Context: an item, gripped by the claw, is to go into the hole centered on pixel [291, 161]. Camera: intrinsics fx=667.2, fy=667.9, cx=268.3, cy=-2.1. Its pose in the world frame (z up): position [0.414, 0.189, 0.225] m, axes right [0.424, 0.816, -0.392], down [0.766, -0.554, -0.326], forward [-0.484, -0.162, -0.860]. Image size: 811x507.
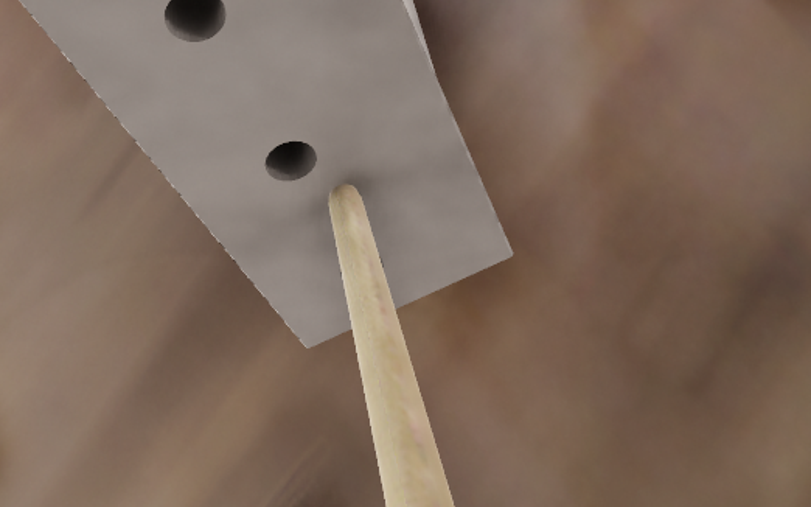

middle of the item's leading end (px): (342, 190)
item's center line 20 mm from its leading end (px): (368, 297)
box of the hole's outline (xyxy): [265, 141, 316, 181]
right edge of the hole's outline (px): (316, 153)
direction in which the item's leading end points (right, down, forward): [-0.09, -0.50, 0.86]
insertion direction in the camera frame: [-0.16, -0.49, 0.86]
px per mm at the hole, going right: 6.3
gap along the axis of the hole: 0.5 mm
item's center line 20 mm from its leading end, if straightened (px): (378, 295)
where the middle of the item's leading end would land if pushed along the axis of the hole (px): (341, 188)
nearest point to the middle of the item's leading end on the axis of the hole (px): (291, 163)
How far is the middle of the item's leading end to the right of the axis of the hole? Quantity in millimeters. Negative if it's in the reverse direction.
6.6
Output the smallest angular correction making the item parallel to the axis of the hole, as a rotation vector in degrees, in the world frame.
[-2, 2, 3]
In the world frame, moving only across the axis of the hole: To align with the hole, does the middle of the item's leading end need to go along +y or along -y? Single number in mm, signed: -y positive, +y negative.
3.1
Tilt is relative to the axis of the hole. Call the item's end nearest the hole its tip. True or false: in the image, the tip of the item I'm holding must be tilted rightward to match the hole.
False
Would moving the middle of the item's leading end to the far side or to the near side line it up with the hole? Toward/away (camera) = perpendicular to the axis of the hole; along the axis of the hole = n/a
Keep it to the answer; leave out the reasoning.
near side
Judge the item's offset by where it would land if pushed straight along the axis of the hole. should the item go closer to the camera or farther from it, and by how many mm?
closer to the camera, 9.3 mm
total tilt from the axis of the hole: 4°
